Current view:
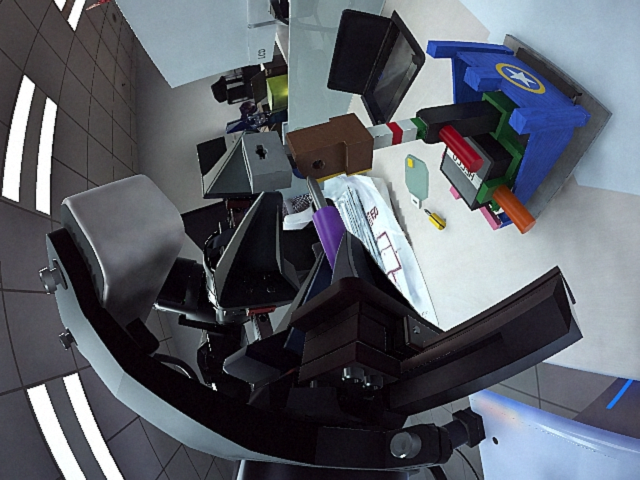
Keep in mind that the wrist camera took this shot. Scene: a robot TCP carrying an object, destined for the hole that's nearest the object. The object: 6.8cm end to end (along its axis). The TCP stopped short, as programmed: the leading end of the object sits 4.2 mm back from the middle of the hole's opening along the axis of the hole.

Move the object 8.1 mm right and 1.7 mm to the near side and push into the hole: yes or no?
No. Swing the object's tail end 4° to the near side, pivoting on its leading end. Then make that move, and push it straight in.
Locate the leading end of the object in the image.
x=309, y=176
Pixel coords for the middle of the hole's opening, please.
x=318, y=165
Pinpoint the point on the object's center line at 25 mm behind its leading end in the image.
x=322, y=207
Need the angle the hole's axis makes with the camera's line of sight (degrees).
45
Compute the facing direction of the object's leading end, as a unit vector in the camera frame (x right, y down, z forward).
[-0.32, -0.83, 0.46]
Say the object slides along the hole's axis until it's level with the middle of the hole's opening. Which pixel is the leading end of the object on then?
x=307, y=172
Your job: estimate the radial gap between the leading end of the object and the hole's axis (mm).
8.3
